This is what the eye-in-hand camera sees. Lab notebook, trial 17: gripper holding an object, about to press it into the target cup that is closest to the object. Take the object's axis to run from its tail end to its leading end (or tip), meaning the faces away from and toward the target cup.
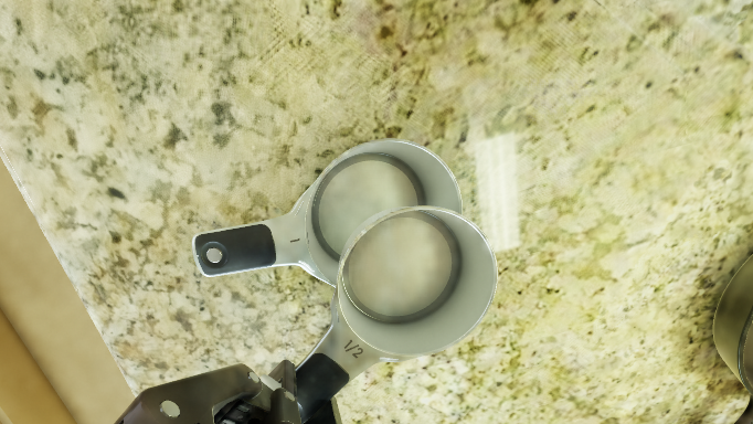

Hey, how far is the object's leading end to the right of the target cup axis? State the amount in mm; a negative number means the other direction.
9.6
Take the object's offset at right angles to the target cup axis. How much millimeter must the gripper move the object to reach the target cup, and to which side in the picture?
9.6 mm to the left
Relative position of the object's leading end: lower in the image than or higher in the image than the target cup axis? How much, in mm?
lower, 22.0 mm
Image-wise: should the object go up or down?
Up
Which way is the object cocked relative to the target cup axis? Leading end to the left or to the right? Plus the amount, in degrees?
right, 2 deg
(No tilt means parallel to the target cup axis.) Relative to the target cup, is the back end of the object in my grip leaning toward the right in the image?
No
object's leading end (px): (399, 268)
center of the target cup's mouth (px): (382, 225)
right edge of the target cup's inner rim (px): (459, 226)
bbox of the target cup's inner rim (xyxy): [305, 143, 460, 296]
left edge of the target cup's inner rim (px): (305, 225)
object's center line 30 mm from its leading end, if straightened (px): (415, 287)
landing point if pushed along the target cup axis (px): (395, 264)
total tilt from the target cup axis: 3 deg
